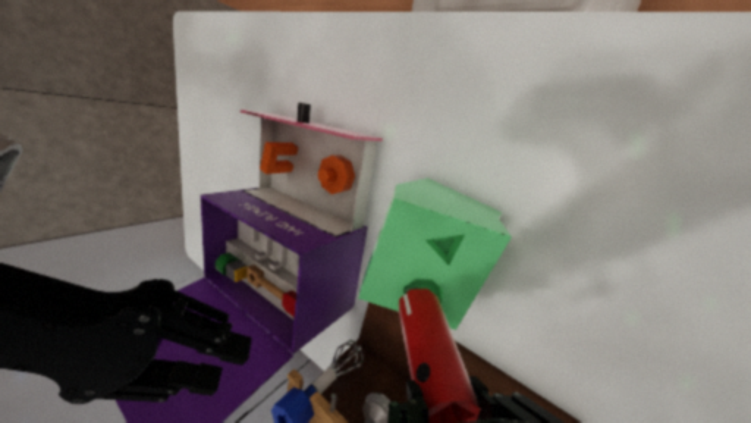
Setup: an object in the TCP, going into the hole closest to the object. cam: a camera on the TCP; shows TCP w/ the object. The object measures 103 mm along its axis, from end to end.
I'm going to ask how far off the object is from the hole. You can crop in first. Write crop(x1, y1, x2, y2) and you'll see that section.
crop(320, 163, 580, 423)
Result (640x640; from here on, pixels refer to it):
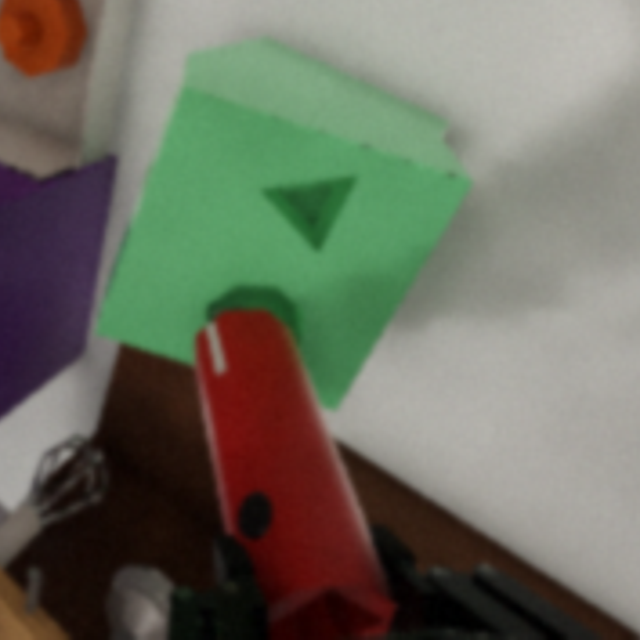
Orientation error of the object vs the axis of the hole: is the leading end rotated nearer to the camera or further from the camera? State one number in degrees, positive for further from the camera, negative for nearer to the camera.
-5
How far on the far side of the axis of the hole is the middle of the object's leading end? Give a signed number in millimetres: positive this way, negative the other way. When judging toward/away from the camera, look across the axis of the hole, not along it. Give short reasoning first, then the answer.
Leading end at (233, 315), hole at (254, 324)
Gap along the axis ≈ 2.6 mm
Pushed straight in, it lands at (233, 311)
Its miss has a component of 13.6 px nearer to the camera
Scale that way ≈ 2.11 px/mm
Offset = 13.6 / 2.11 = 6.4 mm
So: -6.4
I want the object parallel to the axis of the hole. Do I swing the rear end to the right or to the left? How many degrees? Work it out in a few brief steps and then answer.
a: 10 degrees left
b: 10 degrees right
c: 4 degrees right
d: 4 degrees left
Leading end at (233, 315)
50 mm back along its center line: (266, 431)
If it were straight, that would be at (236, 423)
The difference has a component of 29.7 px to the right
At about 3.3 px/mm, that's 29.7 / 3.3 = 9.0 mm
Its rear end leans asin(9.0 / 50) = 10° that way, so its leading end points to the left
So: a
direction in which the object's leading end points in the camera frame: [-0.07, -0.44, 0.89]
